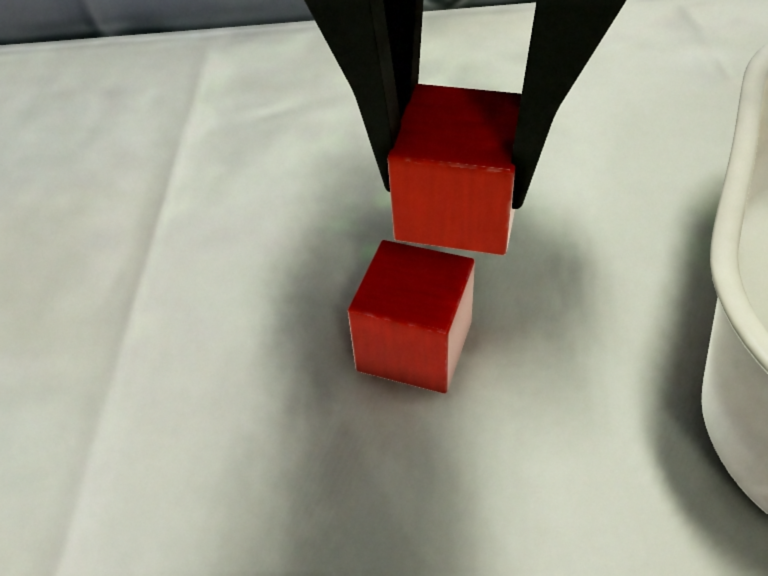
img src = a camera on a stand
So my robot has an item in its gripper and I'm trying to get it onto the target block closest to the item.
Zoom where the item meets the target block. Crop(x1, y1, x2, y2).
crop(320, 90, 640, 410)
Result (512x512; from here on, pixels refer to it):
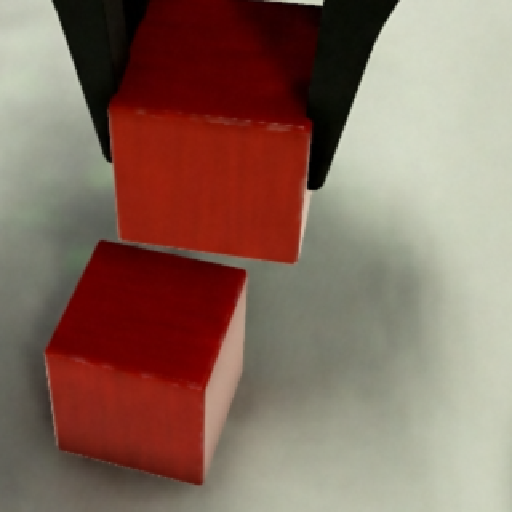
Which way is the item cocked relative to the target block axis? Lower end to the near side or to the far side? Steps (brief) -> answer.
If it were straight, the item would be seen about 48° from end-on
It's seen about 45° from end-on
Its top leans 48 - 45 = 3° to the near side, so its lower end points to the far side
=> Far side
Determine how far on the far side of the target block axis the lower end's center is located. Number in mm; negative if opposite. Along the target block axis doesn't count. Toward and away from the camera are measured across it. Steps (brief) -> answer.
Lower end at x=222, y=191, target block at x=148, y=308
Gap along the axis ≈ 20.6 mm
Pushed straight on, it lands at x=219, y=271
Its miss has a component of 36.7 px to the far side
Scale that way ≈ 3.82 px/mm
Offset = 36.7 / 3.82 = 9.6 mm
=> +9.6
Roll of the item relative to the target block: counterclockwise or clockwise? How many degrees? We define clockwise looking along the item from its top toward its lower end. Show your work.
Across its lower end, its midline runs from x=137, y=180 to x=310, y=202
Matched to the target block, that would run from x=139, y=175 to x=308, y=208
So it's rolled about 5° counterclockwise
=> Counterclockwise, 5 degrees
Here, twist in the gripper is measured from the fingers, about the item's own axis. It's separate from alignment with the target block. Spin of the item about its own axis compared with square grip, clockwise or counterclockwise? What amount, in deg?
Counterclockwise, 1 degree
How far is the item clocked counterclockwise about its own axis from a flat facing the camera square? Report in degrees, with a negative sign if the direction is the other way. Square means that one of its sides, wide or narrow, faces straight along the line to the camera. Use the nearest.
-10
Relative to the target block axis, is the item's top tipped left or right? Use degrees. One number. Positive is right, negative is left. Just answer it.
-1
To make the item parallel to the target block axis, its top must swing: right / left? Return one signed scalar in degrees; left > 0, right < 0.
-1
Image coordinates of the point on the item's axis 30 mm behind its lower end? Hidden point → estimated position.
x=224, y=59
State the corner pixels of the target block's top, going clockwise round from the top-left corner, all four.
x=98, y=235, x=249, y=266, x=204, y=390, x=41, y=351
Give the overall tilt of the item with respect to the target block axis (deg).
3 degrees
